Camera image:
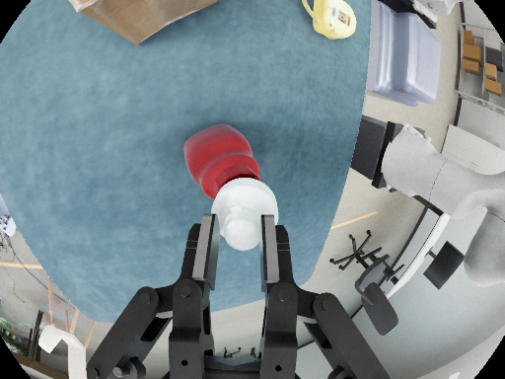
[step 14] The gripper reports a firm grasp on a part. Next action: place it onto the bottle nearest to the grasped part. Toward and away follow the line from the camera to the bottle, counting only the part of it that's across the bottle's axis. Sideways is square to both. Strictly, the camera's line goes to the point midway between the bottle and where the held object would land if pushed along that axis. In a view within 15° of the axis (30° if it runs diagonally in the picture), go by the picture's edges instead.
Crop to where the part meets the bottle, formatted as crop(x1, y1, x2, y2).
crop(200, 150, 310, 260)
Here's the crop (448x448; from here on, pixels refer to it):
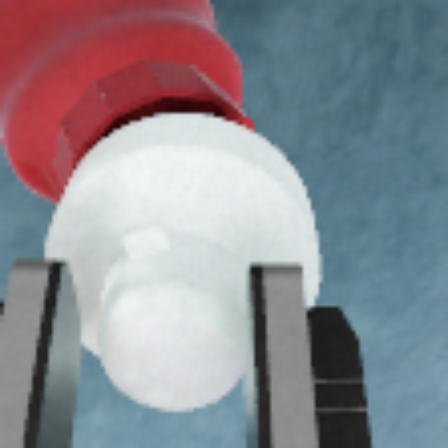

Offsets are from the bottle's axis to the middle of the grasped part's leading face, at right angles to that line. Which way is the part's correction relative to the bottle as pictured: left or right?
Right

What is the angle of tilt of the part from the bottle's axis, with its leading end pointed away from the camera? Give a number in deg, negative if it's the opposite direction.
16.5

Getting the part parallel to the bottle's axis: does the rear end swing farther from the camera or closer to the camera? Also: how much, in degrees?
16.5° farther

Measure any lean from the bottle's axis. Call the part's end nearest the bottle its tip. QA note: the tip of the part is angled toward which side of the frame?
Right

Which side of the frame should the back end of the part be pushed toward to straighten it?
Right

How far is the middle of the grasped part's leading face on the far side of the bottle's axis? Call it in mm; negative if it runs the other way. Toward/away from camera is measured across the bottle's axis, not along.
2

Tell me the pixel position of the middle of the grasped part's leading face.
[186, 232]

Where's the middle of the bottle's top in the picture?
[168, 183]

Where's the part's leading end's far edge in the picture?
[233, 329]

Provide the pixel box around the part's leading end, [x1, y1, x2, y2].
[61, 112, 312, 335]

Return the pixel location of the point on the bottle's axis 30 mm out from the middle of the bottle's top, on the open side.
[230, 285]

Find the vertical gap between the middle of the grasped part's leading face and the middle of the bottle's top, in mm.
12

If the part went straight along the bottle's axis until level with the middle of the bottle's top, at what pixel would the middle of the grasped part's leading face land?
[165, 196]

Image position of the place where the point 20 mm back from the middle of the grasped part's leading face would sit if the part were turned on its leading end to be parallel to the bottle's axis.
[229, 305]

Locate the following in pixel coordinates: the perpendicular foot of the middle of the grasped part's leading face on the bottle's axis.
[189, 218]
